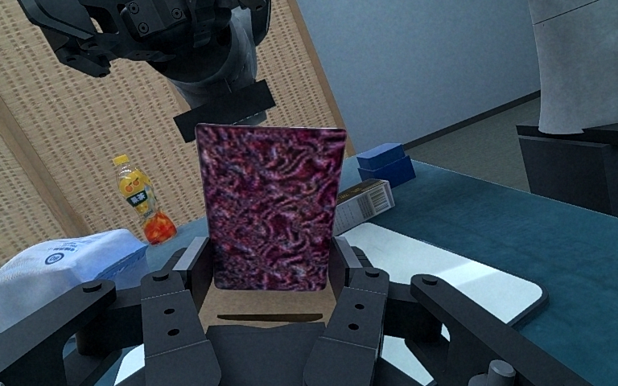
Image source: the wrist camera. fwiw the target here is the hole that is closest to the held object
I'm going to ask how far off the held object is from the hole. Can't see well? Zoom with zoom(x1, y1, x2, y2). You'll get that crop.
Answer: zoom(130, 6, 510, 386)
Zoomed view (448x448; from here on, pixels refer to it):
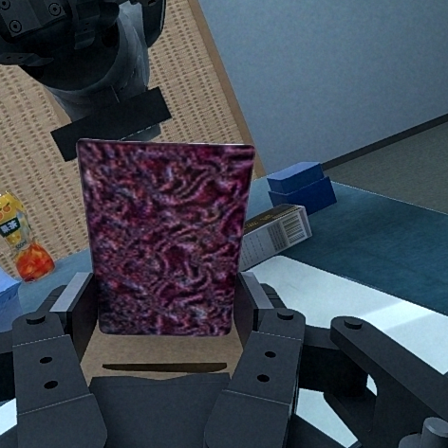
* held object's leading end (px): (166, 335)
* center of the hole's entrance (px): (165, 368)
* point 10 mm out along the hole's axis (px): (165, 352)
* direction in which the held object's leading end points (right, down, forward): [-0.07, 0.85, 0.53]
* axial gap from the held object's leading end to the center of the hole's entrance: 28 mm
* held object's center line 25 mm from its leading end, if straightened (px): (166, 286)
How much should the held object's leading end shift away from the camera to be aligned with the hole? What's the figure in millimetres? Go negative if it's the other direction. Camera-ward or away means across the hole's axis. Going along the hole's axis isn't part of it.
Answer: 9
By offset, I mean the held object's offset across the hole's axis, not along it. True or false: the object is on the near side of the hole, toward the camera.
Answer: True
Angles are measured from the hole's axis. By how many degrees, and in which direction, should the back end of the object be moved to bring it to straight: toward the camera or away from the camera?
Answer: 8°, away from the camera
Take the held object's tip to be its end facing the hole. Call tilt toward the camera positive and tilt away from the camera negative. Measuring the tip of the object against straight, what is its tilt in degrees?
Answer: -8°
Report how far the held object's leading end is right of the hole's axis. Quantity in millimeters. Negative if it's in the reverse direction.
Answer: 0
